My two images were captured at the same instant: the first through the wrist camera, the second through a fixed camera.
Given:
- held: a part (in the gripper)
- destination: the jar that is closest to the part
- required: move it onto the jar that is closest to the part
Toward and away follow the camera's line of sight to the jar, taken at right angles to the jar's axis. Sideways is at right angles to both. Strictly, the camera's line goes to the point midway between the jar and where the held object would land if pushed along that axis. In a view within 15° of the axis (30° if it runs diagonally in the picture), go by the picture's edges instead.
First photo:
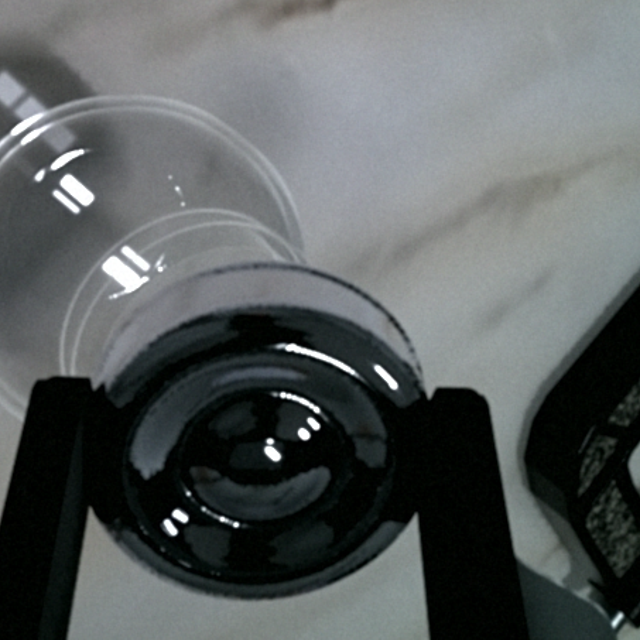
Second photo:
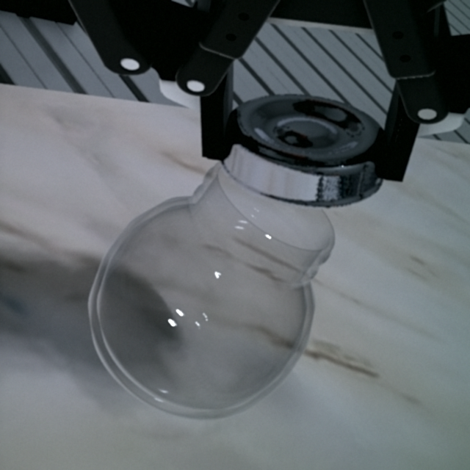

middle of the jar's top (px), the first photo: (221, 364)
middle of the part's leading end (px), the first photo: (260, 409)
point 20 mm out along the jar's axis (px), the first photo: (273, 422)
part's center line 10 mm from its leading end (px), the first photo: (261, 449)
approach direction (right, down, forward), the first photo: [-0.52, -0.27, 0.81]
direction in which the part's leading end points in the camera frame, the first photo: [-0.10, -0.33, 0.94]
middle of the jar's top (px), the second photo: (276, 203)
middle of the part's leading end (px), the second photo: (301, 166)
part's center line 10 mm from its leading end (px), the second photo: (305, 138)
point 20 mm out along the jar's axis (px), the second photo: (309, 157)
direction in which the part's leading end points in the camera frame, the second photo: [-0.09, 0.84, 0.54]
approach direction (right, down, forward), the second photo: [-0.51, 0.73, 0.46]
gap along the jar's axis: 16 mm
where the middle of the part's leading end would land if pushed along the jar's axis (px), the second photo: (275, 203)
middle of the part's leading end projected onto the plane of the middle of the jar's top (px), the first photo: (220, 364)
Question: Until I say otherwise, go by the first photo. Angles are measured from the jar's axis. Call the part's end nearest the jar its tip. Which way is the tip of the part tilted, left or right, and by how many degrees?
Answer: Right, 22 degrees
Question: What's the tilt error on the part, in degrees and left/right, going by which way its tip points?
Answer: 22° right
